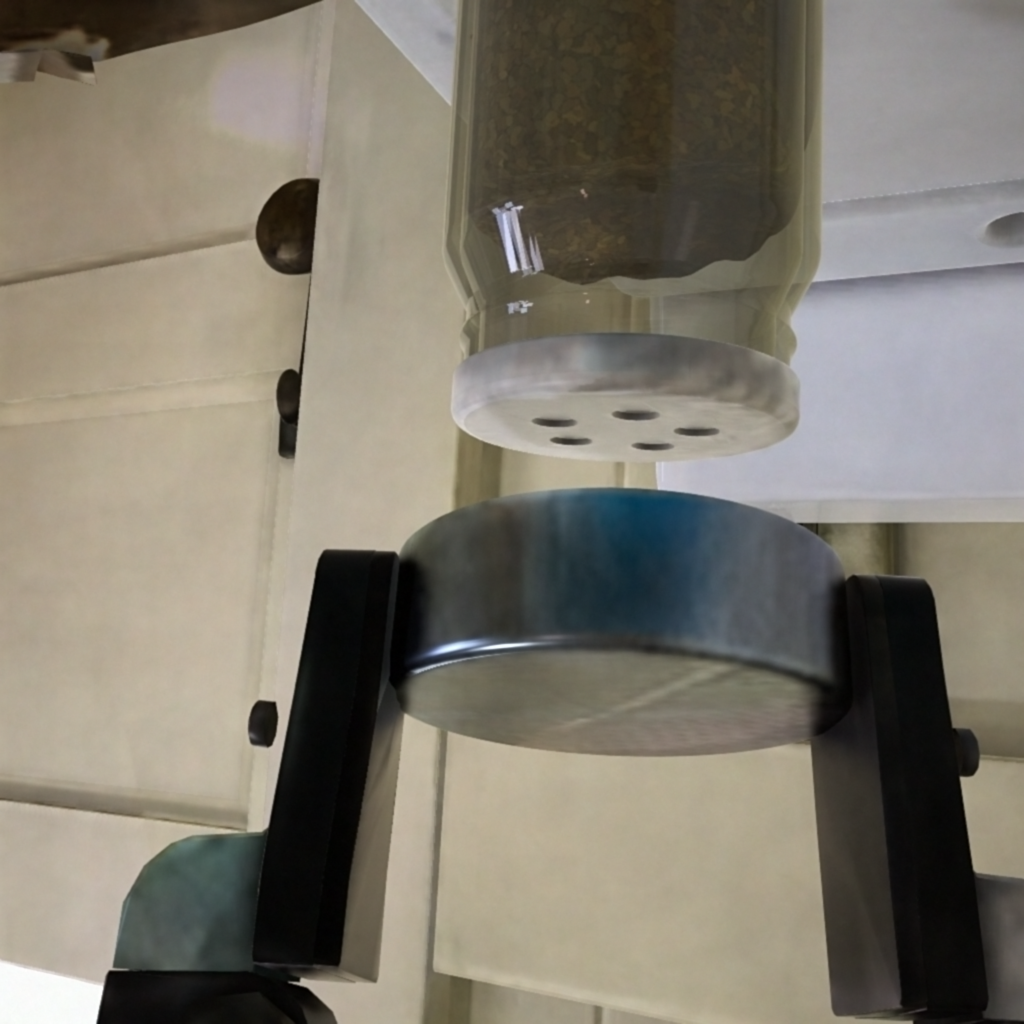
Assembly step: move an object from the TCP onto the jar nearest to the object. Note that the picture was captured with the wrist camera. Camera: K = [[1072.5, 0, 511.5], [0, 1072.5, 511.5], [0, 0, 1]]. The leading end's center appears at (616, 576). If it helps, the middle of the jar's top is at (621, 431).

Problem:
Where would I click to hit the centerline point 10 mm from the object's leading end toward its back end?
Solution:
(613, 672)
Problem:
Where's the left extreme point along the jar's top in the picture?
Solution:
(451, 426)
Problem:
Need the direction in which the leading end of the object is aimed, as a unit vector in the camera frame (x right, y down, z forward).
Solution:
[0.06, -0.92, 0.40]
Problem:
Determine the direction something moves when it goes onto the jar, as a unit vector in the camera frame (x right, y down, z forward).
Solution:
[0.05, -0.99, 0.14]
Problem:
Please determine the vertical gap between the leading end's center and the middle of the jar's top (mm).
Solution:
17.1
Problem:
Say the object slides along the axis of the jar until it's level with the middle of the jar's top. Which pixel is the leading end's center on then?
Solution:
(622, 413)
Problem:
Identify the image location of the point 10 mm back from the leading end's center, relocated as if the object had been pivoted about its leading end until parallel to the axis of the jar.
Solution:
(612, 675)
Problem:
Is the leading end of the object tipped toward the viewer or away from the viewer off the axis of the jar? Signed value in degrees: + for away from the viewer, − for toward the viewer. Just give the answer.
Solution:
15
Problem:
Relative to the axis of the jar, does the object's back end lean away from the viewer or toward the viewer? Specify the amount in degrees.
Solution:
15° toward
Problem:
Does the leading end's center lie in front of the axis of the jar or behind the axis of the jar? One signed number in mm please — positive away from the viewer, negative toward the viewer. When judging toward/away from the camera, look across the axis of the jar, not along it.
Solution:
-8.8
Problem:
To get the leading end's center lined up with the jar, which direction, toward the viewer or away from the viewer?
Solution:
Away
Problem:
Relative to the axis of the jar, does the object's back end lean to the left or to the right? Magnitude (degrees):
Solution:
1° right
